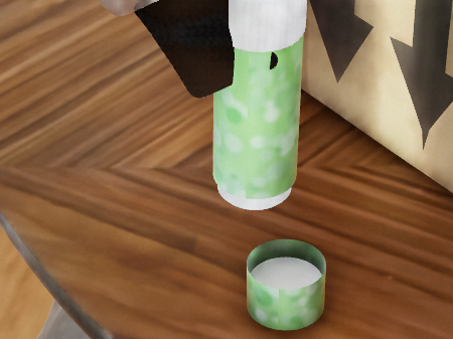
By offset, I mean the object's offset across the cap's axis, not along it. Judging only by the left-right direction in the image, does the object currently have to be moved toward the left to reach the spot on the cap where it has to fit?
No
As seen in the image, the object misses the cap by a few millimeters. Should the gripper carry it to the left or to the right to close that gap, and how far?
To the right, 8 mm
